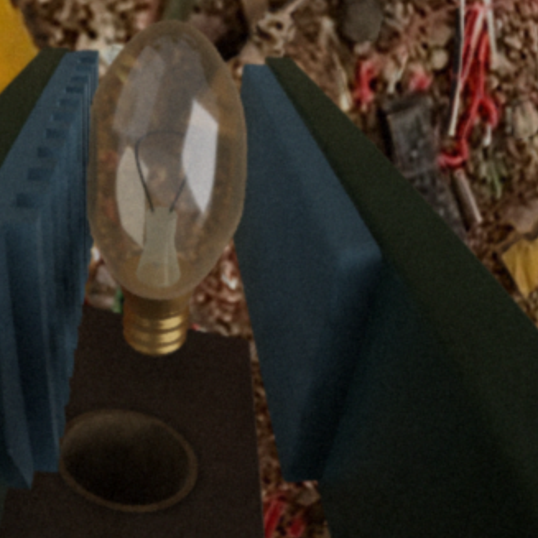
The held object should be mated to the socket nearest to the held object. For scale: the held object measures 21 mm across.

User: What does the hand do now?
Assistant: Swing the held object's tail end 7.9° right and 8.3° away from the camera, pivoting on its leading end. Then slide it straight in.
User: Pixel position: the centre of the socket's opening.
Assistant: (126, 456)
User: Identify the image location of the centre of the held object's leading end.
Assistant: (154, 347)
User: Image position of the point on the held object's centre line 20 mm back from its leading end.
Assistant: (160, 233)
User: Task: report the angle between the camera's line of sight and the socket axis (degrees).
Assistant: 44.9
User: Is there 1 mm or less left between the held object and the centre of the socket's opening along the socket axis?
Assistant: No
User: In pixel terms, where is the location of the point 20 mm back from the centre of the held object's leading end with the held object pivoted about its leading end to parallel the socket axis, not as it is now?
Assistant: (184, 227)
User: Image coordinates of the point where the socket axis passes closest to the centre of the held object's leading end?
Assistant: (154, 346)
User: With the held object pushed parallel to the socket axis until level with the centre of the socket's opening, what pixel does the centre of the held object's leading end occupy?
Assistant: (125, 457)
